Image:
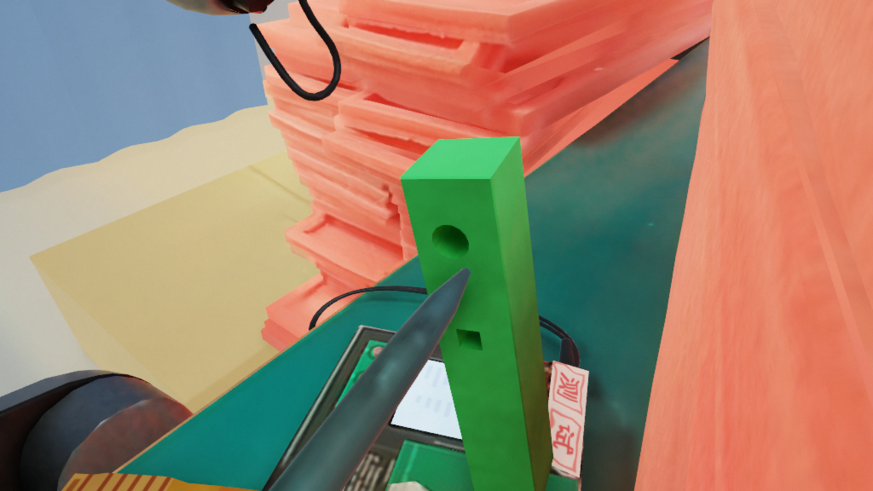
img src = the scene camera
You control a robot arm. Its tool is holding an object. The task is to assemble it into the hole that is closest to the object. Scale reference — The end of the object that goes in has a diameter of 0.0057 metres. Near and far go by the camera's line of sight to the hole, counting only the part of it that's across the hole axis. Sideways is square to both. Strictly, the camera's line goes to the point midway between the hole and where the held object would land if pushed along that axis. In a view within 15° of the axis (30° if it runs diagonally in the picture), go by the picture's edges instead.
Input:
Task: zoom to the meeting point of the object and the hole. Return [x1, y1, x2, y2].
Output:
[400, 200, 590, 390]
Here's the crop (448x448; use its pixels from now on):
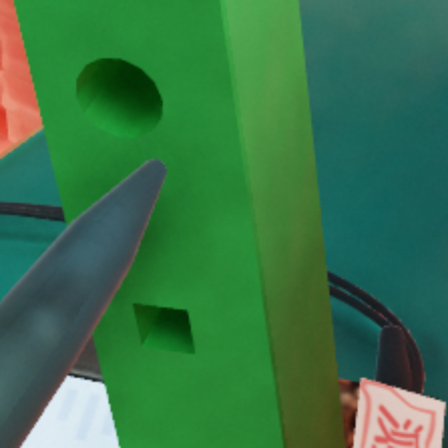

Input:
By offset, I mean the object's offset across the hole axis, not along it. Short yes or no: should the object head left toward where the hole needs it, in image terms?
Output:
Yes

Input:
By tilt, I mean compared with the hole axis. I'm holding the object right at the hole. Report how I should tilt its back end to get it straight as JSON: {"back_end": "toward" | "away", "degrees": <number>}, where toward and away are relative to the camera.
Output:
{"back_end": "away", "degrees": 5}

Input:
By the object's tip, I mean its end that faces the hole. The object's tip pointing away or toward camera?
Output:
away
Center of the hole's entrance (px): (118, 98)
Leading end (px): (157, 166)
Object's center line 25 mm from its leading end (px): (25, 348)
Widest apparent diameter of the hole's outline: 93 px
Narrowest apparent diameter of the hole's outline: 71 px
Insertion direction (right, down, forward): [0.38, -0.53, 0.76]
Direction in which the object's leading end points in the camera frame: [0.40, -0.44, 0.81]

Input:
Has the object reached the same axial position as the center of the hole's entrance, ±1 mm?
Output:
No
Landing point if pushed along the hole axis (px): (184, 122)
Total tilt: 6°
